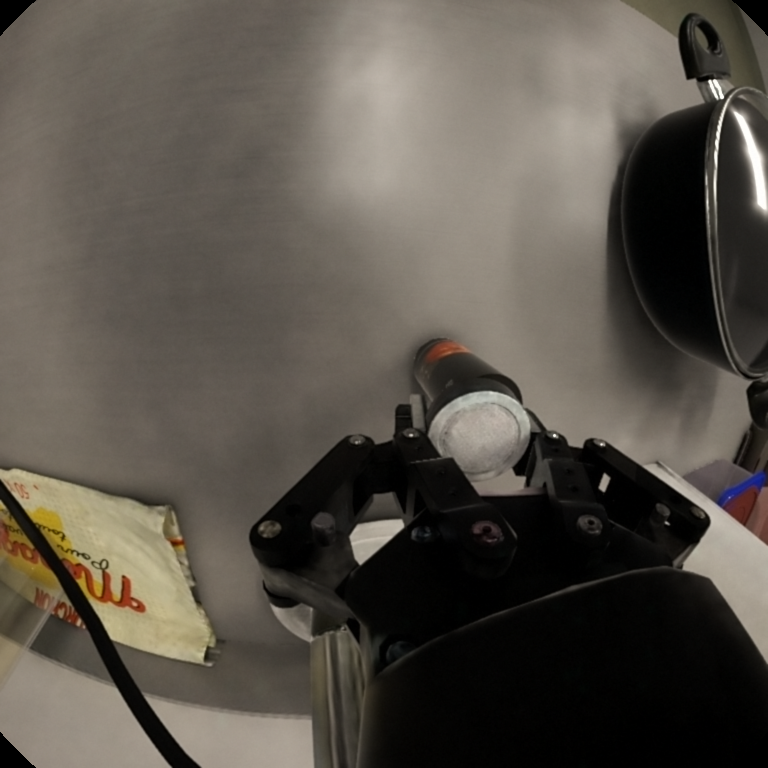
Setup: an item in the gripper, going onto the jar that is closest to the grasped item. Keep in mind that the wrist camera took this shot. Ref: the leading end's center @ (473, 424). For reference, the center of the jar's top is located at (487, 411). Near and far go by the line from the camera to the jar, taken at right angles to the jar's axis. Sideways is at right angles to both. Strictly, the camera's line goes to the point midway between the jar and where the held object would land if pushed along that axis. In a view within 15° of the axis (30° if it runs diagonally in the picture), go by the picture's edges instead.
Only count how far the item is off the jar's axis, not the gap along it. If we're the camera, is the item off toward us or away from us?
toward us
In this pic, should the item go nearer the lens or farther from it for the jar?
Farther
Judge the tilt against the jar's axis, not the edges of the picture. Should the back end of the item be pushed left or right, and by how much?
Right, 10°
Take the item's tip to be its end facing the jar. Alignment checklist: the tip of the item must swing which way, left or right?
left
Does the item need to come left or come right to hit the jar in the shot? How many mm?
Right, 8.3 mm
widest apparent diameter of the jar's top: 79 px
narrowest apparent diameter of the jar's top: 65 px
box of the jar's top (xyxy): [450, 373, 522, 447]
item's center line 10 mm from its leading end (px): (478, 437)
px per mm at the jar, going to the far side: 1.6
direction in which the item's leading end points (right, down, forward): [0.03, -0.40, 0.92]
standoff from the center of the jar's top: 29.4 mm
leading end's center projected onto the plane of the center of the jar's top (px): (452, 398)
